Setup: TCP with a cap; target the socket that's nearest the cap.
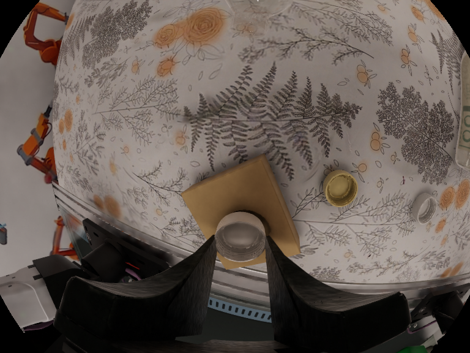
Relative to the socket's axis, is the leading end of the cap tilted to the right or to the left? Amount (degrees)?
left, 11°

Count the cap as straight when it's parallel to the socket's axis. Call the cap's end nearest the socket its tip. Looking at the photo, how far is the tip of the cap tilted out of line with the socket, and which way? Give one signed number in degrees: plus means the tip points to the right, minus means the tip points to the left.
-11°

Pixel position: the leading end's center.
(240, 231)

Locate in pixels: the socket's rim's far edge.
(239, 247)

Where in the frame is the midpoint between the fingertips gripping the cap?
(240, 233)

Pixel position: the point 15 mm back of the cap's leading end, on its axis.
(240, 242)

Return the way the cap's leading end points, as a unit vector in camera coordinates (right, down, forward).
[0.06, -0.30, 0.95]

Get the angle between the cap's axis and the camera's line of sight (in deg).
35°

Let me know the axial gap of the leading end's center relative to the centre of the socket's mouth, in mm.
4.4 mm

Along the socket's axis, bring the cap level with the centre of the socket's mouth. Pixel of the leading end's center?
(241, 228)

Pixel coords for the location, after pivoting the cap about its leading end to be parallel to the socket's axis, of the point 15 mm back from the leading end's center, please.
(236, 242)
